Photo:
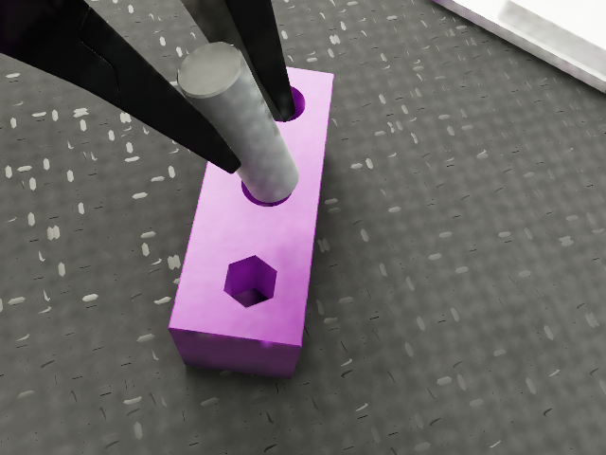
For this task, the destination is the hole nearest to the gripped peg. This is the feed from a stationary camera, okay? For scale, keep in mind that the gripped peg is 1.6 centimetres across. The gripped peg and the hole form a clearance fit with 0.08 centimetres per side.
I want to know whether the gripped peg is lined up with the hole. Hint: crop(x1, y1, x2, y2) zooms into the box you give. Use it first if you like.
crop(90, 0, 420, 330)
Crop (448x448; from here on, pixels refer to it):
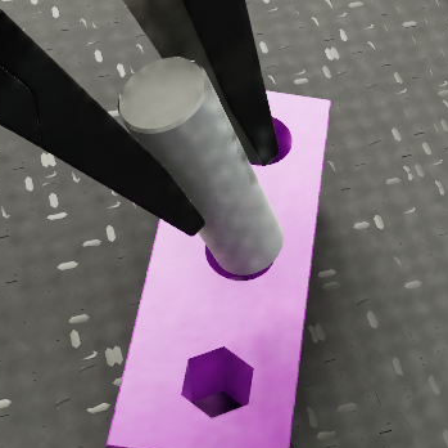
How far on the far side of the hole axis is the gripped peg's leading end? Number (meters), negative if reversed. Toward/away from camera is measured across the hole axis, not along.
-0.0091
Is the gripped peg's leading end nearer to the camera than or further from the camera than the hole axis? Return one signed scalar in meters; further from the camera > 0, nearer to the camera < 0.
-0.0091
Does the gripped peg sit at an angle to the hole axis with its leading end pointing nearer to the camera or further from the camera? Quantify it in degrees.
Further, 1°
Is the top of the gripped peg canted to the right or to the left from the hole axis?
Left
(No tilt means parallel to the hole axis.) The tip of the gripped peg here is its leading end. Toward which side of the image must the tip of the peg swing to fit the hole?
Left
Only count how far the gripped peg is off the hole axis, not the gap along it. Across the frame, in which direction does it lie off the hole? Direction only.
right
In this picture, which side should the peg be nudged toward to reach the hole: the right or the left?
It should be nudged toward the left.
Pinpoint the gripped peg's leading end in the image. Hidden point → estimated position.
(249, 244)
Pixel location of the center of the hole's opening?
(240, 249)
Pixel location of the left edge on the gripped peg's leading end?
(215, 248)
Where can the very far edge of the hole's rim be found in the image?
(242, 220)
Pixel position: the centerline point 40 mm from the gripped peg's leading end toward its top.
(181, 127)
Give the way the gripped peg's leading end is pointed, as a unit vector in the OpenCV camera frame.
[0.25, 0.43, 0.87]
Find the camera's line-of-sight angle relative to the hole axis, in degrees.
31°
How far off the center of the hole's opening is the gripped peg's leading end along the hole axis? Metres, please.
0.0176 m
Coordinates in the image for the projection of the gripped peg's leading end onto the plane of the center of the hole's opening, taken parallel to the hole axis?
(246, 282)
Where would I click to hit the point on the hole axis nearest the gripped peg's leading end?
(242, 209)
